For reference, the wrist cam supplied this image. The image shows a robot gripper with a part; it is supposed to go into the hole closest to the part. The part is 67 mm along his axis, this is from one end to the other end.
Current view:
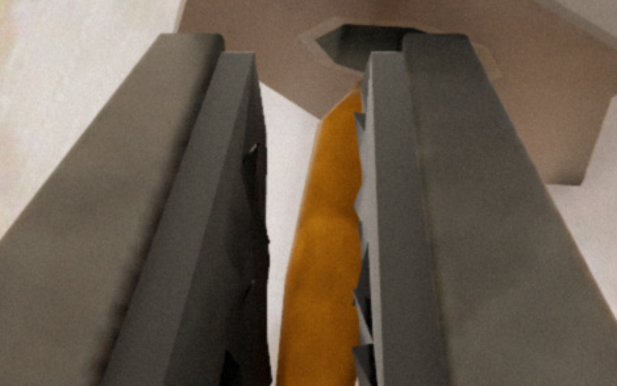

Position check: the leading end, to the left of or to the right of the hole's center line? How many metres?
Left, 0.0021 m
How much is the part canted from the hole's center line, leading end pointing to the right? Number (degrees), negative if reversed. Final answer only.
0
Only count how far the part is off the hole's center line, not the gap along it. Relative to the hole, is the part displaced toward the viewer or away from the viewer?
Away from the viewer
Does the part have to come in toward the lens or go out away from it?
in
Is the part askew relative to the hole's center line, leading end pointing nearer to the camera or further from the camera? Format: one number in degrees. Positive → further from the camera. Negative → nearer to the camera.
10
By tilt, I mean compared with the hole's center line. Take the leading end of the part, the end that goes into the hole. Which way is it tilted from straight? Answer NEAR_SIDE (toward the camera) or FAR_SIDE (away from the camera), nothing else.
FAR_SIDE
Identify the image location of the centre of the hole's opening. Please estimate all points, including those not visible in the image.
(400, 56)
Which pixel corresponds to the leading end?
(369, 72)
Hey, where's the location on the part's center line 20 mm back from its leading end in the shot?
(324, 328)
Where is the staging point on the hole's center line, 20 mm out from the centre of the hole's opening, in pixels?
(354, 331)
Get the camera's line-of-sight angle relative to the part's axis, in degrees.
62°
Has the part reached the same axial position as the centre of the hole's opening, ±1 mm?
Yes
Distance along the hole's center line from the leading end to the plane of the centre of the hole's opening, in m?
0.0004 m
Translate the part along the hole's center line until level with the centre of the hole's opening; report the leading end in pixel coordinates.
(370, 66)
